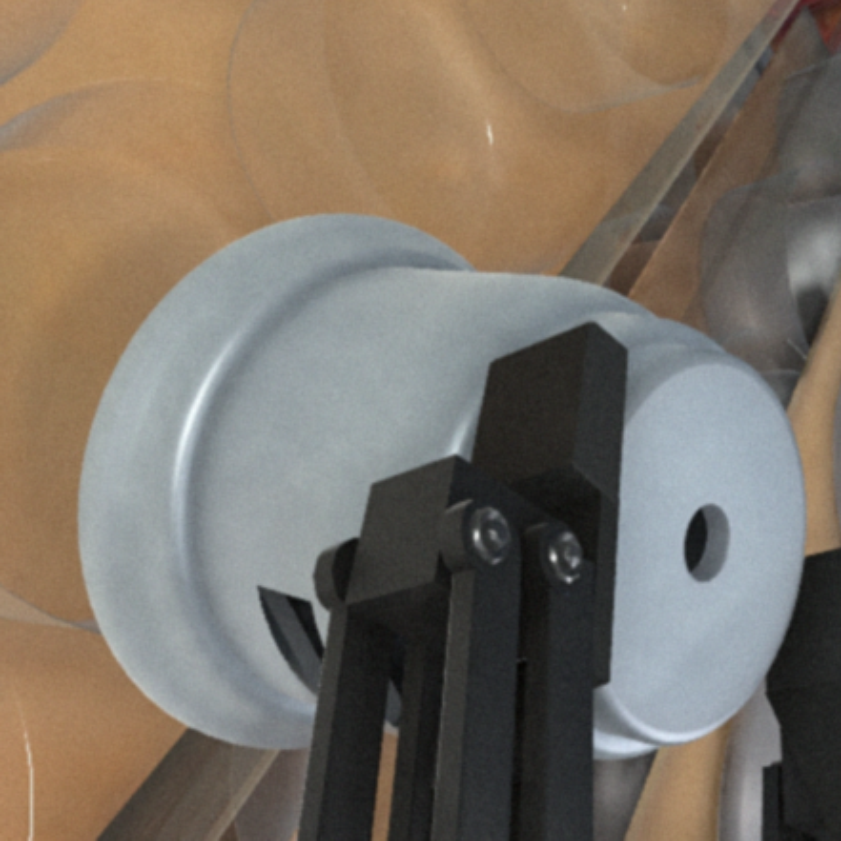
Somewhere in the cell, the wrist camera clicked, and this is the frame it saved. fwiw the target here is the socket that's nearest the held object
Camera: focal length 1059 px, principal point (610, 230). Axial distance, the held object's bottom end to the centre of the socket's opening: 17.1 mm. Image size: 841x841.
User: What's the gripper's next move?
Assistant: Tilt the held object's tail end 10° up in the image and 5° farther from the camera, pivoting on its leading end. Move the held object 26.4 mm up in the image and 12.2 mm closer to the camera. Then slide it straight in.
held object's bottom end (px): (341, 469)
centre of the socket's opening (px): (206, 344)
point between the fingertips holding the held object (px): (701, 488)
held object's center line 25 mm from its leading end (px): (428, 486)
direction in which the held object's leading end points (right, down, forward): [-0.74, 0.04, 0.67]
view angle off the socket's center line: 32°
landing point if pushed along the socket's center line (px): (283, 476)
